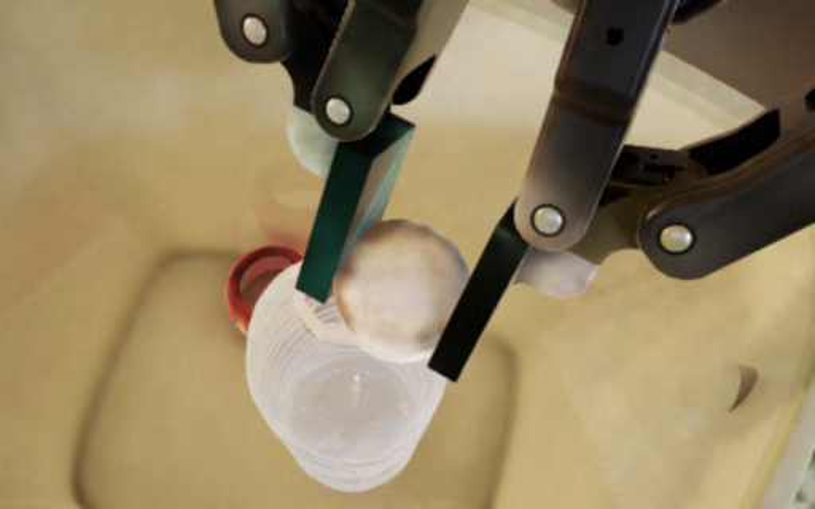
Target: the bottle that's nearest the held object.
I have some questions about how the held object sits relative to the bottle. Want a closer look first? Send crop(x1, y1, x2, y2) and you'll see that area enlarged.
crop(220, 149, 580, 509)
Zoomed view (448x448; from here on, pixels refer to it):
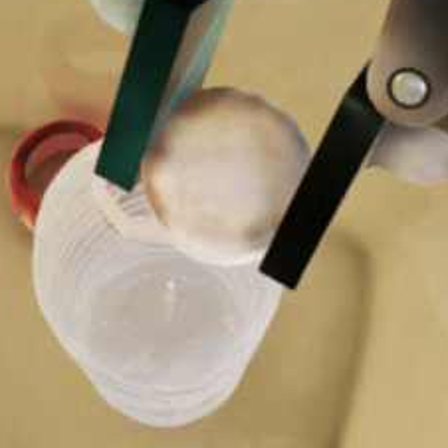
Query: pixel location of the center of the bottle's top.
x=154, y=168
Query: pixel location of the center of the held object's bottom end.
x=226, y=187
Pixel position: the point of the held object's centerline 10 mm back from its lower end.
x=226, y=170
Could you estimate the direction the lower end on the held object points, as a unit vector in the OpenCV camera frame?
[-0.02, 0.35, 0.94]
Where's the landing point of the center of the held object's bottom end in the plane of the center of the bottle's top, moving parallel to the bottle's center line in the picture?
x=225, y=194
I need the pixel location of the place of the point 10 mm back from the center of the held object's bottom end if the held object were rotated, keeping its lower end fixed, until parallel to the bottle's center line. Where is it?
x=229, y=167
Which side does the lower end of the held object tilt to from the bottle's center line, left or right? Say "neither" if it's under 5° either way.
neither
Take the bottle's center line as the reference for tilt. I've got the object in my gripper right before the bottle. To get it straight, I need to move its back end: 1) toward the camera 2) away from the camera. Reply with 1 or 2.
2
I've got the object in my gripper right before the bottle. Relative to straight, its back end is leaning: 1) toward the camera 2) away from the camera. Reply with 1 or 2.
1
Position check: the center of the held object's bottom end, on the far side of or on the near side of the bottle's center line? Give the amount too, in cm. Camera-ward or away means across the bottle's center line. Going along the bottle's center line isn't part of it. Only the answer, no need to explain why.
0.44 cm to the near side
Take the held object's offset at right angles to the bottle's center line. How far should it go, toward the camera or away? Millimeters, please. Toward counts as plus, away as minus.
-4.4 mm
